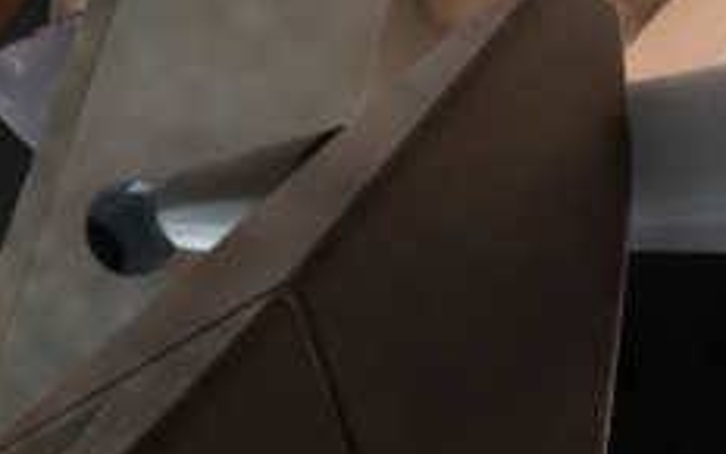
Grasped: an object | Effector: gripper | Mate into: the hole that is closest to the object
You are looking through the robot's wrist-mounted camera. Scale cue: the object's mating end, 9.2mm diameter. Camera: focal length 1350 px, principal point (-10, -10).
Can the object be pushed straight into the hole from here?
No. Tilt the object's tail end 7.7 degrees up in the image, pivoting on its leading end. Shift the object 3.4 mm left. Then slide it straight in.
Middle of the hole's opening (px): (131, 228)
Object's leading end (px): (194, 209)
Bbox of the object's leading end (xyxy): [153, 167, 234, 251]
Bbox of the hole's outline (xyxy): [85, 181, 178, 276]
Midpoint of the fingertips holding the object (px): (633, 84)
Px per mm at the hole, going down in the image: 9.3
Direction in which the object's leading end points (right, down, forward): [-0.12, 0.18, 0.98]
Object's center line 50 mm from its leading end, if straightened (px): (396, 85)
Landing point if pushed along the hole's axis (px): (162, 228)
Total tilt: 7.7 degrees
